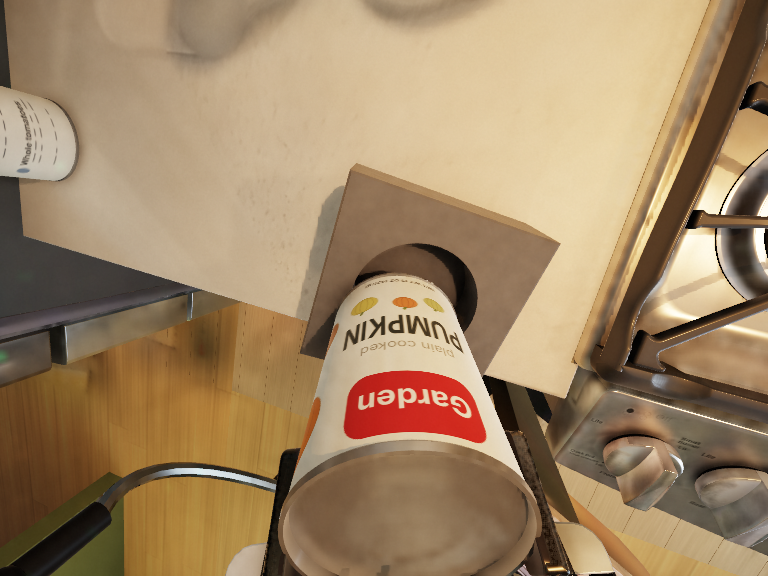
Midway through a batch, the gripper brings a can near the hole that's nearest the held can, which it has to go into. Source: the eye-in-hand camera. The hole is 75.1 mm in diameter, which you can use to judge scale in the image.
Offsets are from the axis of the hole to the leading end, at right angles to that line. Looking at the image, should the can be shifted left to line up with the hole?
No

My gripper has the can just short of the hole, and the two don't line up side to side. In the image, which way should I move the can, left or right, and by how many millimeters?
Right, 13.0 mm

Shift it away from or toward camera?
Toward

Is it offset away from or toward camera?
Away
